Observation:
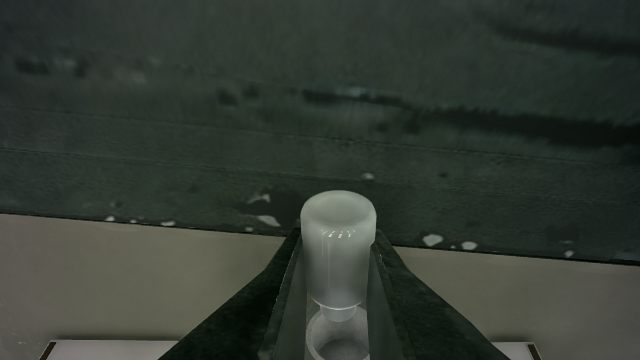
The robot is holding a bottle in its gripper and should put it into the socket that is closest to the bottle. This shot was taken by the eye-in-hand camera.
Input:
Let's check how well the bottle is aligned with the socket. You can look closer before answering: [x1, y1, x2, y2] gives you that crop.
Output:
[170, 90, 440, 360]
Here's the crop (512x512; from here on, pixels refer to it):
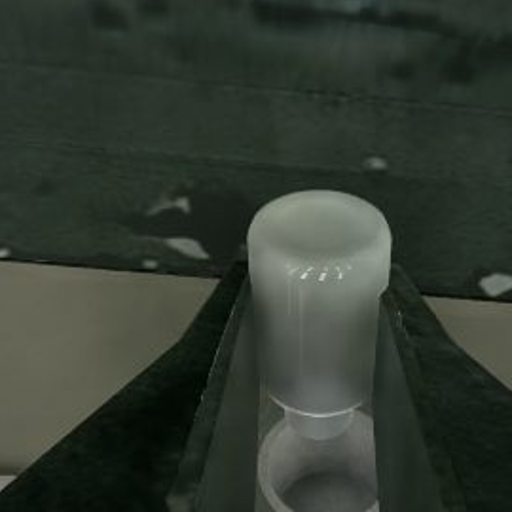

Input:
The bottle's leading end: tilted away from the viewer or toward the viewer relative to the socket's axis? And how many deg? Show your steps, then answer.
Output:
Leading end at [318, 410]
30 mm back along its center line: [319, 277]
If it were straight, that would be at [317, 292]
The difference has a component of 16.7 px away from the viewer
At about 5.0 px/mm, that's 16.7 / 5.0 = 3.3 mm
Its rear end leans asin(3.3 / 30) = 6° that way, so its leading end points toward the viewer
Answer: Toward, 6°

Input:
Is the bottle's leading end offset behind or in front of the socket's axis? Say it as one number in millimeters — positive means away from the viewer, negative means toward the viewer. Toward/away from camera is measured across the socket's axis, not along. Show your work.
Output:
Leading end at [318, 410], socket at [327, 463]
Gap along the axis ≈ 26.1 mm
Pushed straight in, it lands at [319, 487]
Its miss has a component of 24.2 px toward the viewer
Scale that way ≈ 4.81 px/mm
Offset = 24.2 / 4.81 = 5.0 mm
Answer: -5.0
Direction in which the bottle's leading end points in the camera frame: [0.02, 0.85, 0.53]
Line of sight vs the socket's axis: 29°
